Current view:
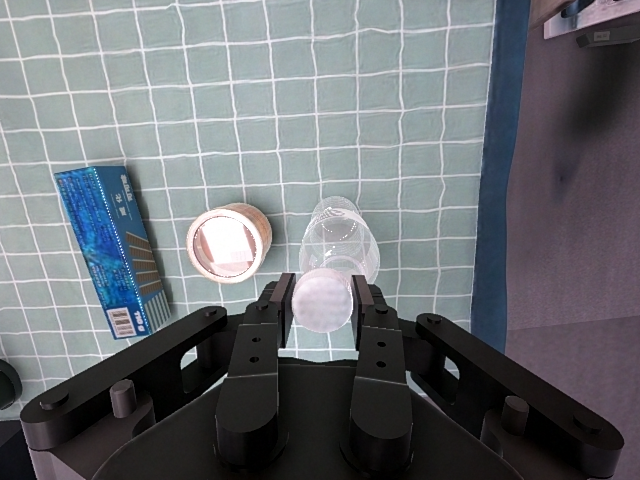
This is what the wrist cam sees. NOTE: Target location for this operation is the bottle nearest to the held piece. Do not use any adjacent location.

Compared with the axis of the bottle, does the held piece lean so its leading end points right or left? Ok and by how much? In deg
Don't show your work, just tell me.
0°

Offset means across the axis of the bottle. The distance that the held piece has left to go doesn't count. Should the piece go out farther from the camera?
Yes

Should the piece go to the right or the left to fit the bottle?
It should go to the right.

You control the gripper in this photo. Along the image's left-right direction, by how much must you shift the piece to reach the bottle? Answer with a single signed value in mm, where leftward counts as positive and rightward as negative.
-10.5 mm

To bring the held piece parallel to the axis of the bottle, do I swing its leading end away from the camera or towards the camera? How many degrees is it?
0°

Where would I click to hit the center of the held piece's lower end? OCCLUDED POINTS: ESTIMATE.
(322, 294)

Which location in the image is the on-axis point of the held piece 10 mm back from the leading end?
(322, 302)

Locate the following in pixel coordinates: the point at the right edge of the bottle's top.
(364, 287)

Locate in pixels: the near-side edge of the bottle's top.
(341, 266)

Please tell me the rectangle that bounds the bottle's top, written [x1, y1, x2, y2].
[318, 266, 364, 308]

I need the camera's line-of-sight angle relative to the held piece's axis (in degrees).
25°

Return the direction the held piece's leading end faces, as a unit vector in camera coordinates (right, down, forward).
[0.02, -0.26, 0.97]

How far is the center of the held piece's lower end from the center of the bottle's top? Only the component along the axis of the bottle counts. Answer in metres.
0.0143 m

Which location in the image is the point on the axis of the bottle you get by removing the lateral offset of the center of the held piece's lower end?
(342, 299)

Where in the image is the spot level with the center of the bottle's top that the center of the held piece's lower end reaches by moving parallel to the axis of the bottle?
(323, 283)
